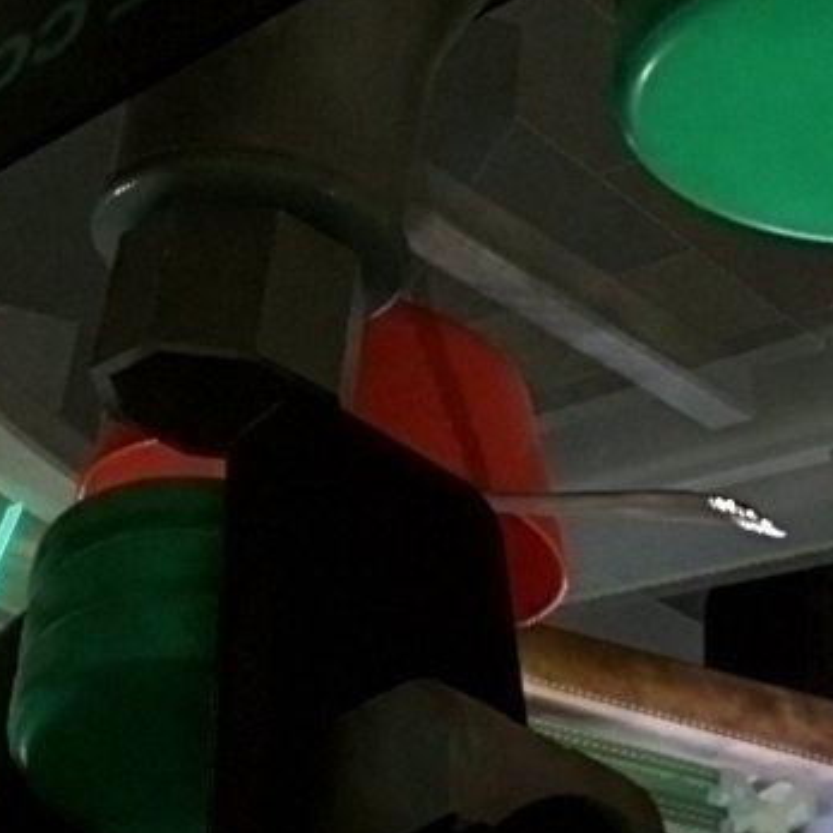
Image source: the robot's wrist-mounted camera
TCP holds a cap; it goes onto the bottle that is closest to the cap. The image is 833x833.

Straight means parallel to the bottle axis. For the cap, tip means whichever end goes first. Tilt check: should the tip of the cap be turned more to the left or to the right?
right
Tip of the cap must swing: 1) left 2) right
2
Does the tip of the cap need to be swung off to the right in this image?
Yes.
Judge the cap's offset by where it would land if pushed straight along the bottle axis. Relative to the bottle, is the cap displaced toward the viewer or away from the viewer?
Away from the viewer
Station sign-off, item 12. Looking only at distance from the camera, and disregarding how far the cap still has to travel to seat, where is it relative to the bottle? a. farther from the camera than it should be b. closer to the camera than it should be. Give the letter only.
a
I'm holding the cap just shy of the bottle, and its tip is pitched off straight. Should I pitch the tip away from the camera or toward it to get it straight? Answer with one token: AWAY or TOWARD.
TOWARD
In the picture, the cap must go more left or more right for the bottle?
More left
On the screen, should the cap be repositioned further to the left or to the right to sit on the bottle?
It should be repositioned further to the left.
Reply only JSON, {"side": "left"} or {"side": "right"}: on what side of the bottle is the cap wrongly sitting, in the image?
{"side": "right"}
